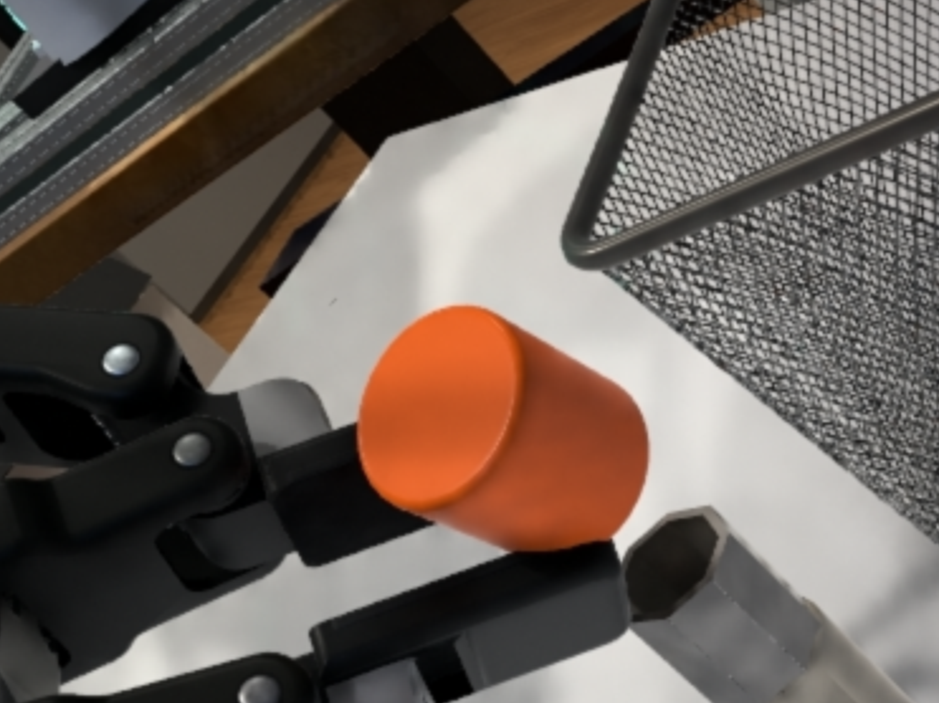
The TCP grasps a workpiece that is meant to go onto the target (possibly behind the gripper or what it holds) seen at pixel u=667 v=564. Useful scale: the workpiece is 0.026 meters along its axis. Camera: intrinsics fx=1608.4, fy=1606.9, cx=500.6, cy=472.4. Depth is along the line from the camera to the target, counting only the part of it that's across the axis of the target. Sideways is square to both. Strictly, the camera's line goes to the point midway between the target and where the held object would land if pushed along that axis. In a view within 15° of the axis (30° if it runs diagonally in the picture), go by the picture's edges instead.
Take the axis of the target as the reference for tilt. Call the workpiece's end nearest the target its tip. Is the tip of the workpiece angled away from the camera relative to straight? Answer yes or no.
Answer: yes
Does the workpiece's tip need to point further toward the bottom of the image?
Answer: Yes
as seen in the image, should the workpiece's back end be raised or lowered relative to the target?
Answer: it should be raised.
